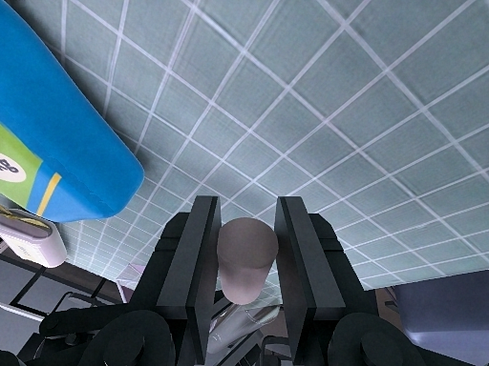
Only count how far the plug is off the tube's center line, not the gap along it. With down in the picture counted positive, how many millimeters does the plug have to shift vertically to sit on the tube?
-1 mm
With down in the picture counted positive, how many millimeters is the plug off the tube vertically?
1 mm
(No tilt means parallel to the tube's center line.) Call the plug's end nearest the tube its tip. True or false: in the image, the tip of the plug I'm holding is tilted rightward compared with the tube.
True
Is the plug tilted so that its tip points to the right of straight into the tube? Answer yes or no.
yes
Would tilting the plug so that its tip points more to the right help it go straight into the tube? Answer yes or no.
no
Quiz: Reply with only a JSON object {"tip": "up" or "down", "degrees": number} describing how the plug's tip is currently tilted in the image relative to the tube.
{"tip": "down", "degrees": 11}
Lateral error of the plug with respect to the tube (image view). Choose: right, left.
Left
